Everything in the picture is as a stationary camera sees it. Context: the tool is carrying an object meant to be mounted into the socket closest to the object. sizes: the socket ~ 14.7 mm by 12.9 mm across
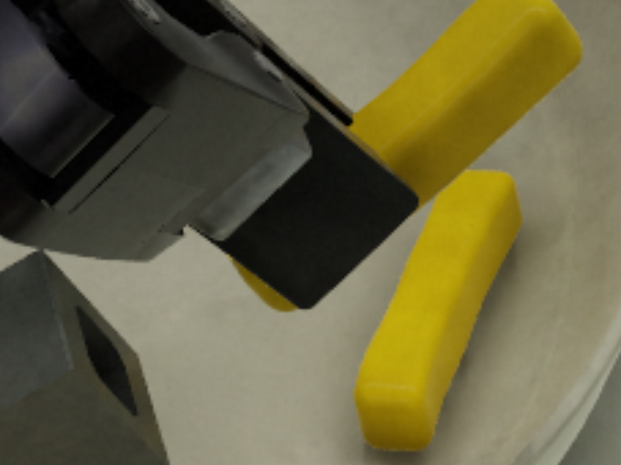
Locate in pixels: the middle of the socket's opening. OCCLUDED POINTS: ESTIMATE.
[106, 361]

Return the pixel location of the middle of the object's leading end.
[245, 281]

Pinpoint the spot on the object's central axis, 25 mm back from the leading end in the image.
[388, 156]

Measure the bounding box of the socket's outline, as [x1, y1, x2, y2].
[75, 305, 137, 417]

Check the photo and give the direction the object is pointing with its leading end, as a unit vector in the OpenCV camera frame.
[-0.74, 0.64, 0.17]

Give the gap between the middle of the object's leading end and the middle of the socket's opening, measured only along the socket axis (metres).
0.022

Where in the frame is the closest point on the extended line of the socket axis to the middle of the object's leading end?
[246, 280]

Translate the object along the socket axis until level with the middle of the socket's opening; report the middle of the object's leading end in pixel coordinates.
[105, 361]

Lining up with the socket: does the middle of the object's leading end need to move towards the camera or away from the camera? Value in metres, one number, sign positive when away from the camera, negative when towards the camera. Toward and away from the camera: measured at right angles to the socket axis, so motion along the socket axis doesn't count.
0.001

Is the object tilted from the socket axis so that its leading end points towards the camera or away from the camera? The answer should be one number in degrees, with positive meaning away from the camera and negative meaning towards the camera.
-4.0

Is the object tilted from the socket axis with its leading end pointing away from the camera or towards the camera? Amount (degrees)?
4.0 deg towards

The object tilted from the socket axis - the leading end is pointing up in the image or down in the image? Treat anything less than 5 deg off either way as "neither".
down

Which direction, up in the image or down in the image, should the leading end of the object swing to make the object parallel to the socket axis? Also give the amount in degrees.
11.1 deg up

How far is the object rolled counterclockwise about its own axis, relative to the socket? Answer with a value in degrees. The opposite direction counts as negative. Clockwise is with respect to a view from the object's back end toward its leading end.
-0.4
